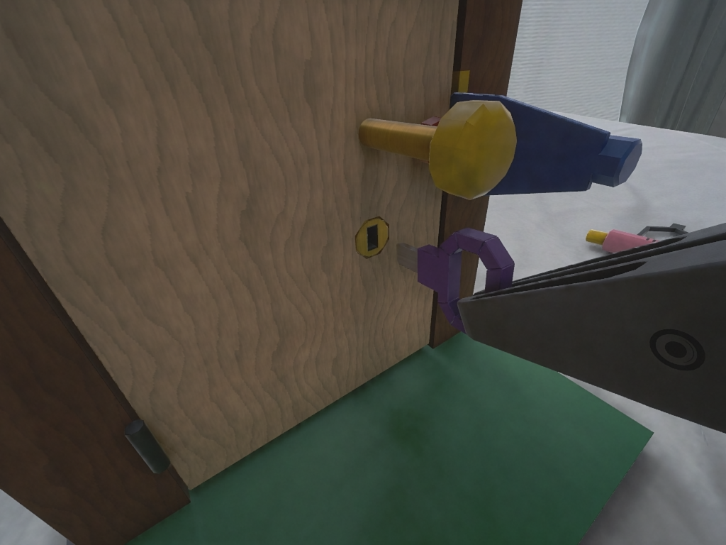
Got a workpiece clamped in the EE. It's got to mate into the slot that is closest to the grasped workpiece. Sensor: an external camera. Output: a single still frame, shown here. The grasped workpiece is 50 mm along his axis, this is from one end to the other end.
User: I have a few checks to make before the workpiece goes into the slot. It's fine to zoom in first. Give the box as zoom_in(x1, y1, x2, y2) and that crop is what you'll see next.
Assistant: zoom_in(350, 190, 460, 300)
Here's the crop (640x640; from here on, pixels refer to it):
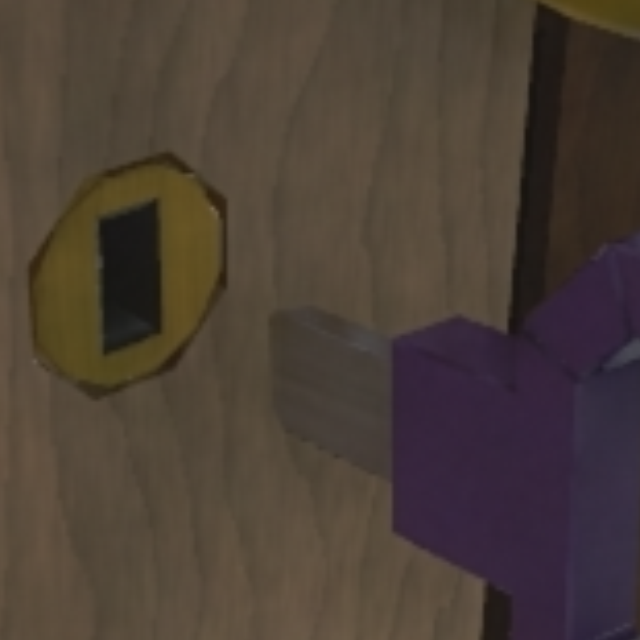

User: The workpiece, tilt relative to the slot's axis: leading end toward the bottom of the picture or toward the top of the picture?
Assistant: down

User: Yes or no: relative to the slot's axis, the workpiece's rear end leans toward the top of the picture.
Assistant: yes

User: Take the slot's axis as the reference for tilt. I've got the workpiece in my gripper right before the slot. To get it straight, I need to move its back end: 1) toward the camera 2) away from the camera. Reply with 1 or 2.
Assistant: 2
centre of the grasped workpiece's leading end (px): [276, 359]
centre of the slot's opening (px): [129, 277]
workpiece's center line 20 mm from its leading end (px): [476, 448]
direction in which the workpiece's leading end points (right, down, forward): [-0.54, -0.33, 0.77]
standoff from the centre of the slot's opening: 17 mm
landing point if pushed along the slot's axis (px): [133, 275]
